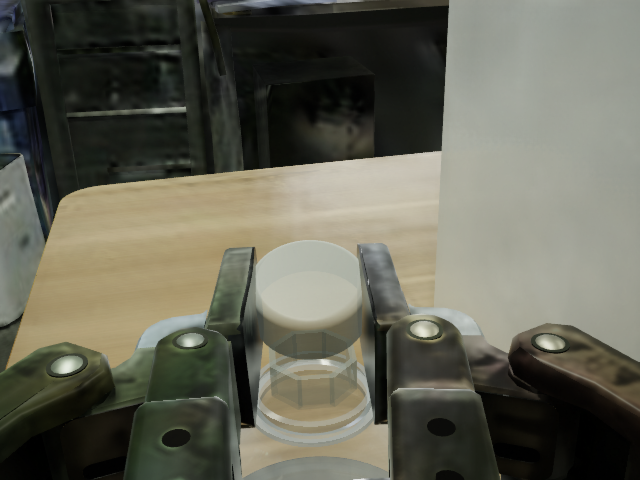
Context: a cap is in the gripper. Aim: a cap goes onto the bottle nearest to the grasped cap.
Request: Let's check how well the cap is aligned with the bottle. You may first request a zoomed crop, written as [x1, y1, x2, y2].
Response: [210, 230, 400, 420]
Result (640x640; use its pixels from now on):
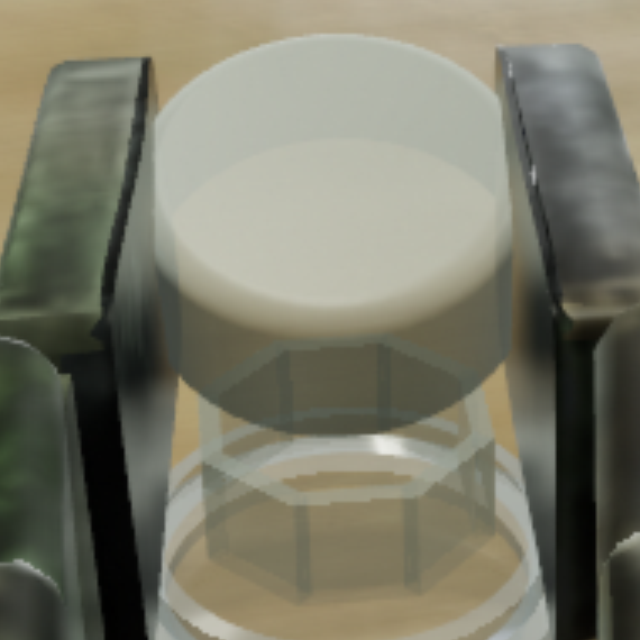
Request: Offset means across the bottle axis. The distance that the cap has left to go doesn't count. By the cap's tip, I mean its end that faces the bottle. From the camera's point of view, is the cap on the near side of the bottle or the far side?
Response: The far side.
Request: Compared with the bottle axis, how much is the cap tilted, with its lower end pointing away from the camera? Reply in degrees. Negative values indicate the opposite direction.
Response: +18.9
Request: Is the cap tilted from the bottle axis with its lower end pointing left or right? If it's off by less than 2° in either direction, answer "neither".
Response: neither
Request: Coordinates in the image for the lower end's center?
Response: [337, 279]
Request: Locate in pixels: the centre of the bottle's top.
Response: [343, 414]
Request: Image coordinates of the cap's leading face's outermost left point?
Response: [144, 288]
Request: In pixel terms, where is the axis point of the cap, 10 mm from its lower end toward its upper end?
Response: [332, 176]
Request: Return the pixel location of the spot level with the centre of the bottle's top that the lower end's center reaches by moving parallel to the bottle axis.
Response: [341, 374]
